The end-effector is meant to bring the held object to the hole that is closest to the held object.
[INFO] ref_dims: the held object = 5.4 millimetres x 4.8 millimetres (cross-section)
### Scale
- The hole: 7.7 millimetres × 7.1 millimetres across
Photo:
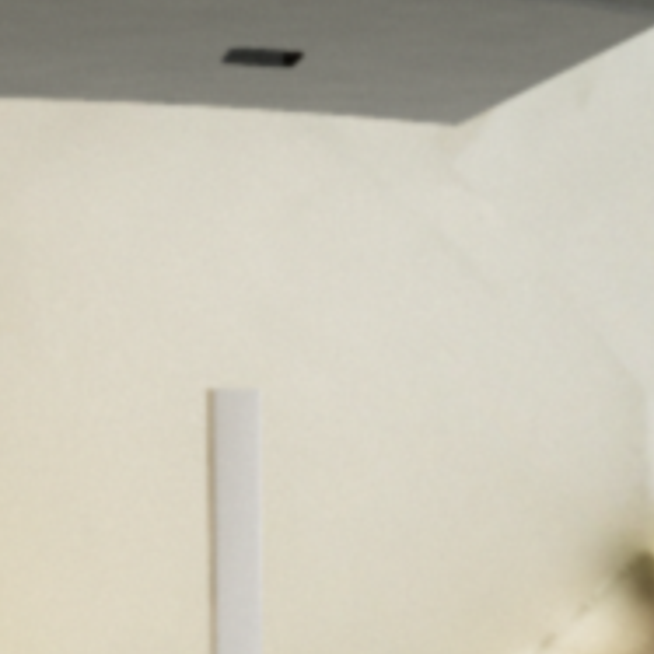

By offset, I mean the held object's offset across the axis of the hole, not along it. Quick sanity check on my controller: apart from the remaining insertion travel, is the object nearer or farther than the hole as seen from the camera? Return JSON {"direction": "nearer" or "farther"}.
{"direction": "farther"}
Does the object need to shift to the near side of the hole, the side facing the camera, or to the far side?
near
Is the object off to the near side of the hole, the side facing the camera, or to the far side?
far
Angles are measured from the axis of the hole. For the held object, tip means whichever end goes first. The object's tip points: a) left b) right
a
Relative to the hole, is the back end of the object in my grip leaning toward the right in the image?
Yes
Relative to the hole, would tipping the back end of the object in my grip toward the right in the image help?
No
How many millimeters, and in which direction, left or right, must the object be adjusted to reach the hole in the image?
2.2 mm, right
